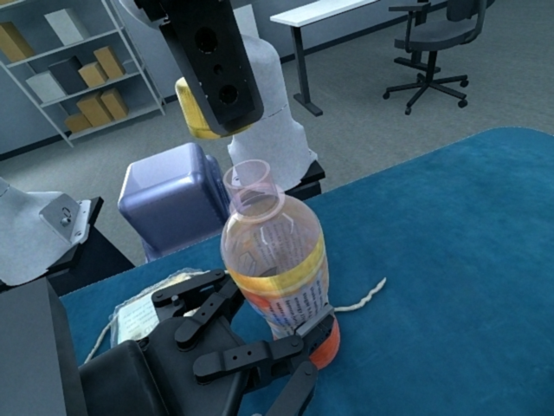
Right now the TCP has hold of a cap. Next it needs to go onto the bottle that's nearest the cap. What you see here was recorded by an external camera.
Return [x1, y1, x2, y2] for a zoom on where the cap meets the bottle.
[170, 50, 310, 190]
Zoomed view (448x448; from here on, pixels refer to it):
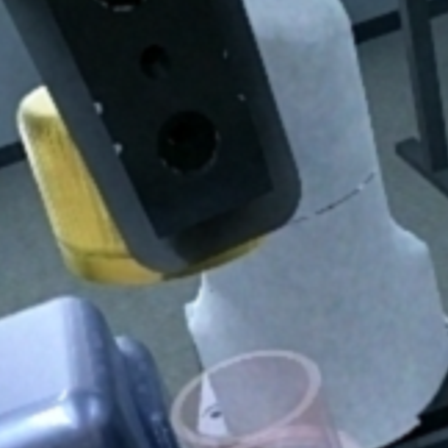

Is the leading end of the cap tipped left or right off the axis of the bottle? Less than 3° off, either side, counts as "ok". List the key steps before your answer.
Leading end at (171, 235)
10 mm back along its center line: (152, 163)
If it were straight, that would be at (144, 165)
The difference has a component of 7.9 px right
At about 7.44 px/mm, that's 7.9 / 7.44 = 1.1 mm
Its upper end leans asin(1.1 / 10) = 6° that way, so its leading end points left
=> left

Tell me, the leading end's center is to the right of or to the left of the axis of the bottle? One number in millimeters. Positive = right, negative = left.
-1.7

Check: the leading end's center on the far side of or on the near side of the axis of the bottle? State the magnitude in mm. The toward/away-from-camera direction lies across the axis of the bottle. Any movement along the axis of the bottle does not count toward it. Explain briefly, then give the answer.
Leading end at (171, 235), bottle at (244, 394)
Gap along the axis ≈ 26.7 mm
Pushed straight on, it lands at (230, 387)
Its miss has a component of 11.7 px to the far side
Scale that way ≈ 3.31 px/mm
Offset = 11.7 / 3.31 = 3.5 mm
=> far side, 3.5 mm

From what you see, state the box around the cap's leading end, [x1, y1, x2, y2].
[65, 193, 276, 284]

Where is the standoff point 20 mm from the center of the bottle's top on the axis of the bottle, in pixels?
(202, 283)

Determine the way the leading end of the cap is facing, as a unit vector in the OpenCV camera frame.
[0.13, 0.76, 0.64]

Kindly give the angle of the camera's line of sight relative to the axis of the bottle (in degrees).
58°

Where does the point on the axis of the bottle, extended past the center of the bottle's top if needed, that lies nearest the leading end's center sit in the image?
(186, 240)
